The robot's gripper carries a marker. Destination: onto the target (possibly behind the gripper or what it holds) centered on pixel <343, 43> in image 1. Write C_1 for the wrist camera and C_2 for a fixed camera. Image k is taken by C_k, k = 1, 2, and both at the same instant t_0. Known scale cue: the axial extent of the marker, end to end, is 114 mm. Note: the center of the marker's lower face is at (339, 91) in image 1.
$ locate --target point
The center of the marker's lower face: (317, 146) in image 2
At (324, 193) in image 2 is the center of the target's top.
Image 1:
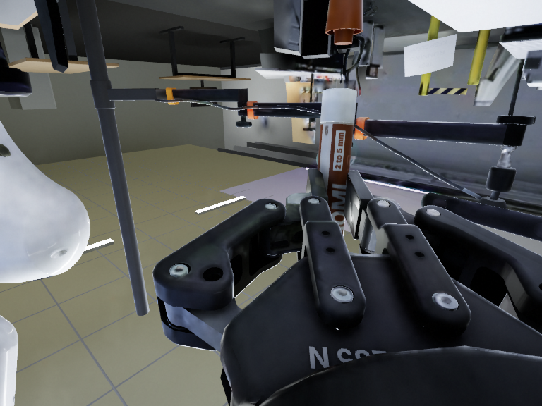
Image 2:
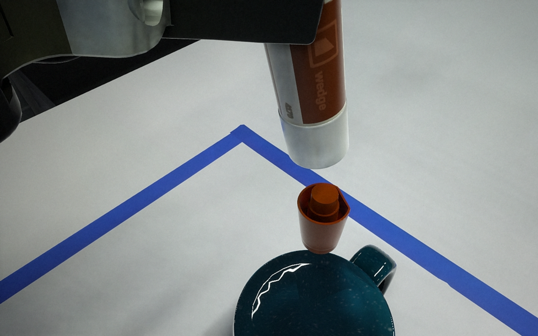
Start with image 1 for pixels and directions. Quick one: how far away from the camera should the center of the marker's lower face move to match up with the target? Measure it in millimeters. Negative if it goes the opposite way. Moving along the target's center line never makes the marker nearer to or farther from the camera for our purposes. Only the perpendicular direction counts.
4.0
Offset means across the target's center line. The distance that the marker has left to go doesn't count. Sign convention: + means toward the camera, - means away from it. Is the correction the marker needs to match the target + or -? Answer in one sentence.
The correction is -.
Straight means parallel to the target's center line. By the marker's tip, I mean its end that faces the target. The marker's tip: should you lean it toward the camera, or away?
toward
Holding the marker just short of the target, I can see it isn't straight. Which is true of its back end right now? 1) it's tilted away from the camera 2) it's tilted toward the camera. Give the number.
2
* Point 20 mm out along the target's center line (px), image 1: (340, 85)
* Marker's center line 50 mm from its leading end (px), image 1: (331, 185)
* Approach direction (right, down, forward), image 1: [0.00, -0.94, -0.34]
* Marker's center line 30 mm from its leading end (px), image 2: (305, 57)
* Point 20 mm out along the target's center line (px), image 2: (329, 150)
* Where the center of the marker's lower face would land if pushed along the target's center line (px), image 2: (313, 195)
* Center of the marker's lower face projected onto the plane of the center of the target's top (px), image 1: (343, 42)
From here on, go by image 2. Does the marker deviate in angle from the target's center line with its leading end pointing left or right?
Right
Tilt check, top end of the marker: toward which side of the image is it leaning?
Left
